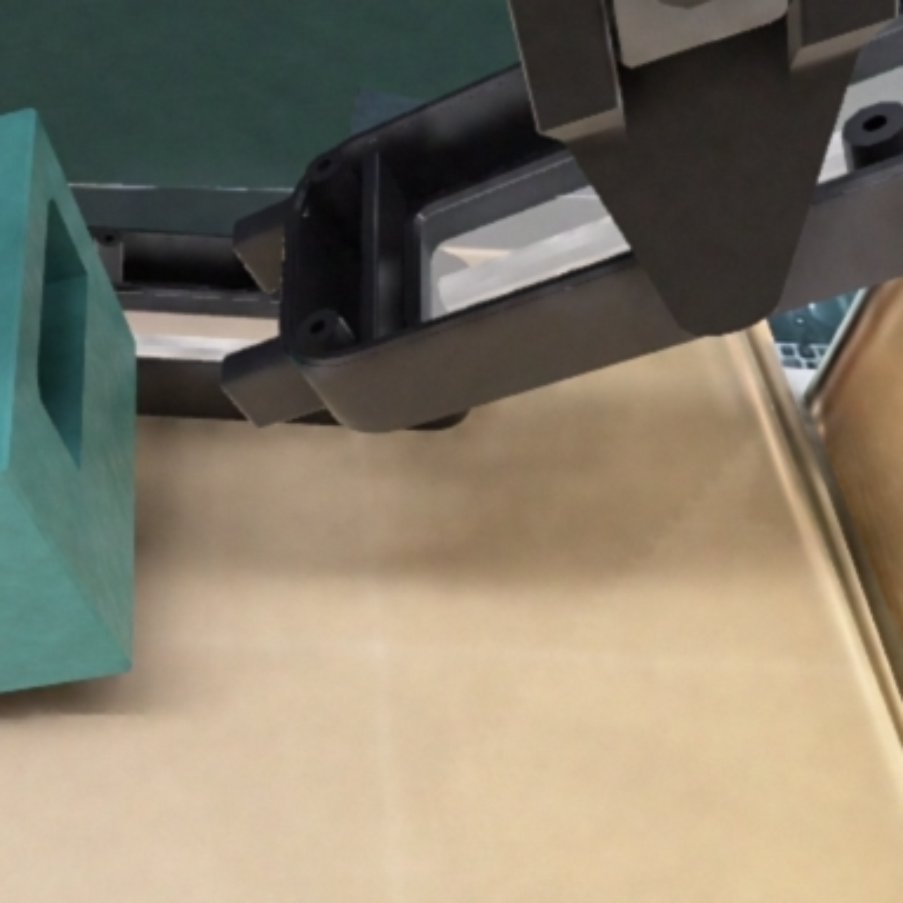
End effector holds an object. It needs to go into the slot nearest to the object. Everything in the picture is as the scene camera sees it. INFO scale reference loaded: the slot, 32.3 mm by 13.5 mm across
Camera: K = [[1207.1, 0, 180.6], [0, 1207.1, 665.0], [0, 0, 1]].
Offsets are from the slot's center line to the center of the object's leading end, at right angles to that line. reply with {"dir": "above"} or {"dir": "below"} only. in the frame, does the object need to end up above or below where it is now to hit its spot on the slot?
{"dir": "above"}

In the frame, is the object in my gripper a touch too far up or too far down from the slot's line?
down

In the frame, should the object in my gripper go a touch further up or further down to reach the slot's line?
up

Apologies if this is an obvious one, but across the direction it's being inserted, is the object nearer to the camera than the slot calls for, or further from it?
nearer

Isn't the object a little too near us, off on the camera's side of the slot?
Yes

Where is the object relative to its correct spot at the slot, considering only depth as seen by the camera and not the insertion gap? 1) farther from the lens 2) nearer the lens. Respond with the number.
2

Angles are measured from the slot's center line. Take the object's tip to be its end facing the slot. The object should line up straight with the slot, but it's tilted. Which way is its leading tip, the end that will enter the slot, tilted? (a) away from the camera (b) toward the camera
a

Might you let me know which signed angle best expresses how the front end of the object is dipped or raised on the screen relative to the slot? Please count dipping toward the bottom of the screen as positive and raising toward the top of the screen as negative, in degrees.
+8°

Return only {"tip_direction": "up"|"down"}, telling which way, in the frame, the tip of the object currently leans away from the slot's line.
{"tip_direction": "down"}
